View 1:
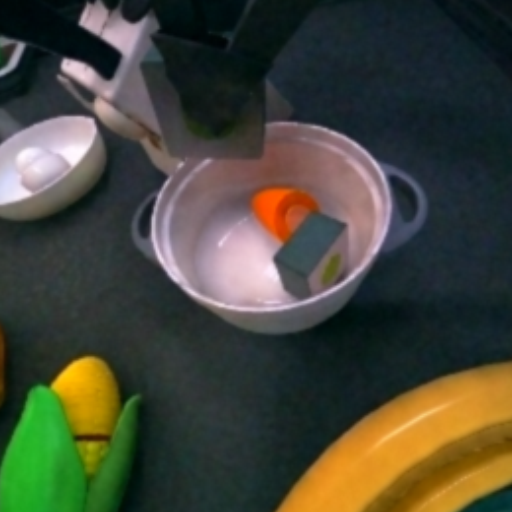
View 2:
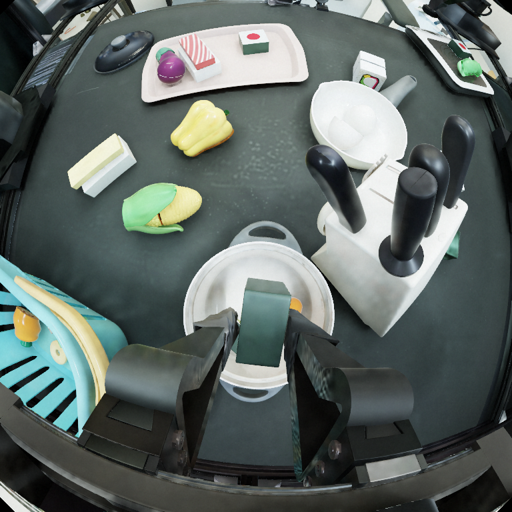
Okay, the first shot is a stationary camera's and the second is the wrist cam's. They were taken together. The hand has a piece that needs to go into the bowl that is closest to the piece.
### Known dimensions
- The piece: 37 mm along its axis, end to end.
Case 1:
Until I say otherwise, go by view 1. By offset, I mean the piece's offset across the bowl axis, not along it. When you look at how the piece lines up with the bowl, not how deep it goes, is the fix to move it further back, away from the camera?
No
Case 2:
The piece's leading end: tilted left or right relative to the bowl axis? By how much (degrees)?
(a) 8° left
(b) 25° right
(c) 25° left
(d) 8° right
a
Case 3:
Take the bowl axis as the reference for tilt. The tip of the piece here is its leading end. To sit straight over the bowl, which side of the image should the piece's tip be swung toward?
Right
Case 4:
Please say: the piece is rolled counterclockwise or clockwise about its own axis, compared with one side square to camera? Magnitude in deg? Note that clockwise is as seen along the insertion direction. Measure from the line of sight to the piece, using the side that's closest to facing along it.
Clockwise, 14°
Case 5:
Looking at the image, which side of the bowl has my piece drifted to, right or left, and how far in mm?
Left, 12.3 mm
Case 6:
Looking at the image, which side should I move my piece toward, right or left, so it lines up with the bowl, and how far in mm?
Right, 12.3 mm
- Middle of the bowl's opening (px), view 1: (263, 195)
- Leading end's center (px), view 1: (219, 142)
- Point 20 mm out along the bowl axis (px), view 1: (256, 166)
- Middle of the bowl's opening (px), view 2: (258, 319)
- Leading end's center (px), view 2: (261, 309)
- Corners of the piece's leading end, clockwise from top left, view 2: (247, 277), (283, 281), (273, 339), (240, 335)
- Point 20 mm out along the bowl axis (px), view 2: (258, 324)
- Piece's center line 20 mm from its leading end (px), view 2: (261, 320)
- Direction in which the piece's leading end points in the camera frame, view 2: [0.01, -0.06, 1.00]
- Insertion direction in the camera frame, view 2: [0.01, 0.08, 1.00]
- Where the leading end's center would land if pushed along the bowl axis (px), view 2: (260, 302)
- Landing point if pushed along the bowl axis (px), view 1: (238, 198)
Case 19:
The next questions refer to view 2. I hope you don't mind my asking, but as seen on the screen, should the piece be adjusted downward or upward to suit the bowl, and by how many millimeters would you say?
Downward, 12.6 mm
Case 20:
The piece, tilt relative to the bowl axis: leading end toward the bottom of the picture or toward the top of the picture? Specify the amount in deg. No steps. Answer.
Up, 8°
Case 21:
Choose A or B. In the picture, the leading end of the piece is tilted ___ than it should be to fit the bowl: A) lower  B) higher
B
